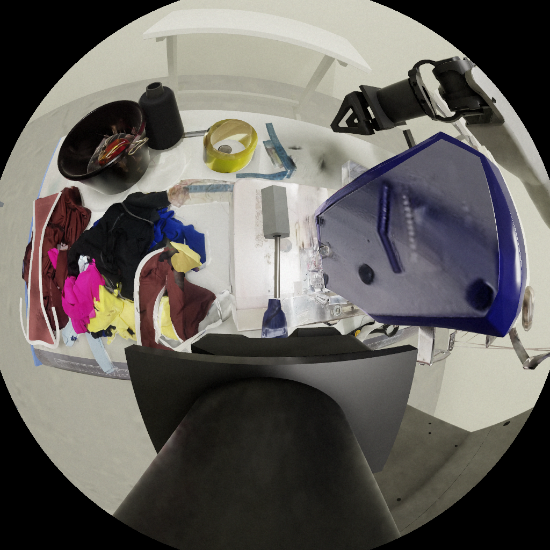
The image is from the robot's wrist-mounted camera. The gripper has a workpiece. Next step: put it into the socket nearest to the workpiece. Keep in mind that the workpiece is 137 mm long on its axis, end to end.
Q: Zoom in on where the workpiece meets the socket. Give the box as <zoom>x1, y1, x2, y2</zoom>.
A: <zoom>230, 200, 330, 300</zoom>
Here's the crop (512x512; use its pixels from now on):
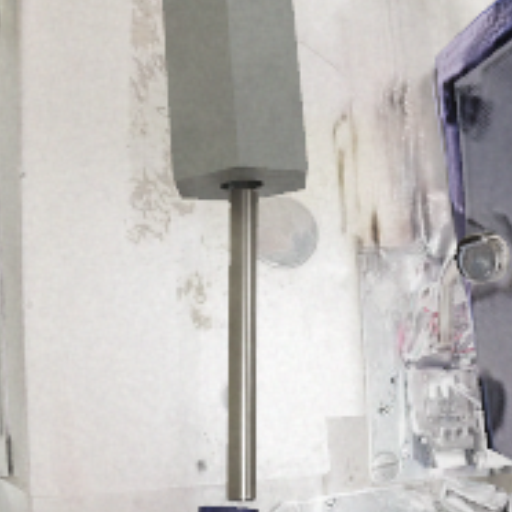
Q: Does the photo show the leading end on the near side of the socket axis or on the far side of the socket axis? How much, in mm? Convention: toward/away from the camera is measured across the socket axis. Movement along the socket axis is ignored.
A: far side, 2.4 mm
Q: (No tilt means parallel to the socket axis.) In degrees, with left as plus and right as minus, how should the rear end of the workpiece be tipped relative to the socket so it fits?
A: -4°
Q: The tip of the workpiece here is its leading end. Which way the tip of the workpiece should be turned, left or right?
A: It should be turned to the left.
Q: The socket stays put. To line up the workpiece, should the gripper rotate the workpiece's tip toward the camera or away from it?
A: Rotate the tip 6° toward the camera.
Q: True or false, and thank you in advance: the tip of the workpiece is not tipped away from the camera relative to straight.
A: False
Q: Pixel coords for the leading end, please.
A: (243, 191)
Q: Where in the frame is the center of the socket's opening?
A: (241, 185)
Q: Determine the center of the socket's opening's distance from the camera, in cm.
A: 17.2 cm
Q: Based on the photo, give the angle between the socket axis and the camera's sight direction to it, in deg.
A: 76°
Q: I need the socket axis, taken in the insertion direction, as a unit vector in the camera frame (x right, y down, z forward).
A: [-0.07, -1.00, 0.05]
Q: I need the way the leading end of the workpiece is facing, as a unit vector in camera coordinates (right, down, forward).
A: [0.00, -0.99, 0.15]
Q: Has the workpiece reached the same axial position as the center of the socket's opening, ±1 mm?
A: yes
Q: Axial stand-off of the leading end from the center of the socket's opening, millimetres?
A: 0.5 mm
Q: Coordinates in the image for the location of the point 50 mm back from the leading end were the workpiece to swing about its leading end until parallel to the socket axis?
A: (264, 488)
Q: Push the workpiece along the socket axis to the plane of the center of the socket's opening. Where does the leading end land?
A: (243, 188)
